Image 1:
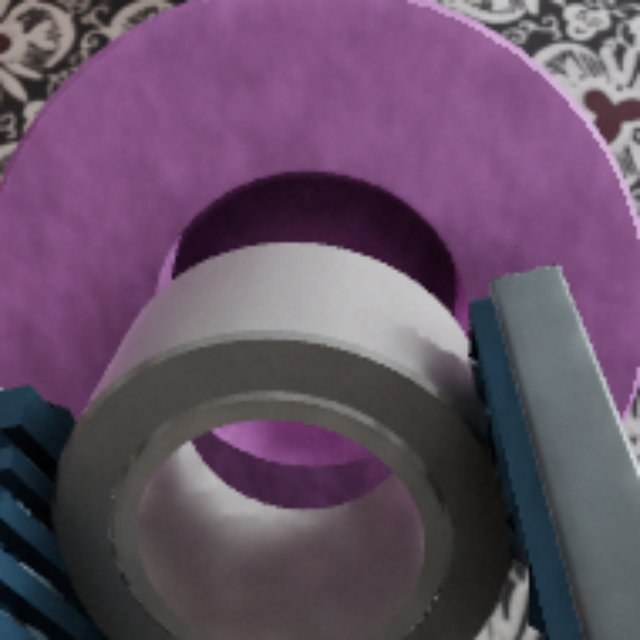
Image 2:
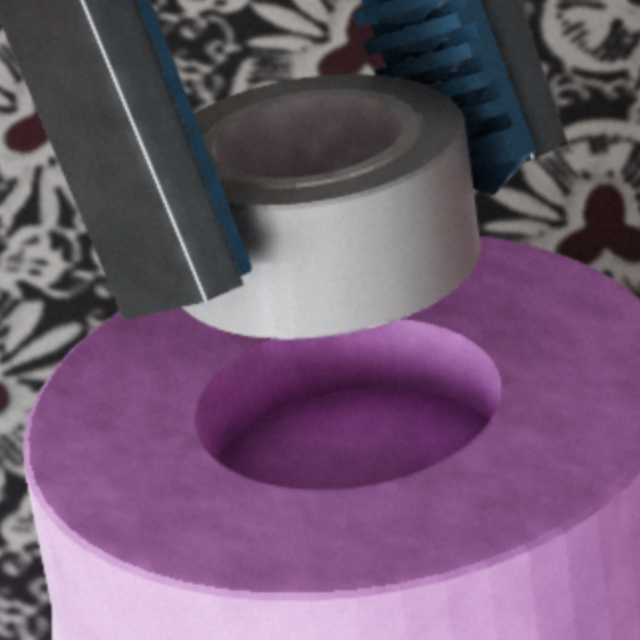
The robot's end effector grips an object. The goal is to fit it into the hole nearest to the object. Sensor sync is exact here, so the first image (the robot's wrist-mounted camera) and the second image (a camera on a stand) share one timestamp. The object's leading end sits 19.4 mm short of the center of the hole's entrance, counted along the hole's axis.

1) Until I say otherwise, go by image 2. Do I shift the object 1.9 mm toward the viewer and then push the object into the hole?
No. Swing the object's rear end 6° toward the viewer, pivoting on its leading end. Then make that move, and slide it straight in.
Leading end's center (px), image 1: (297, 414)
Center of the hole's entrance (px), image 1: (309, 324)
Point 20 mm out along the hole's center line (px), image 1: (301, 400)
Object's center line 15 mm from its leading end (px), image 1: (283, 513)
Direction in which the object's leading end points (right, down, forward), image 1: [0.06, -0.30, 0.95]
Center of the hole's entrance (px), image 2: (347, 401)
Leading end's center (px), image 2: (326, 268)
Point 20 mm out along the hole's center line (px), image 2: (328, 272)
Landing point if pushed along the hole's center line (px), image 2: (344, 394)
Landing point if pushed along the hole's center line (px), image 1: (306, 337)
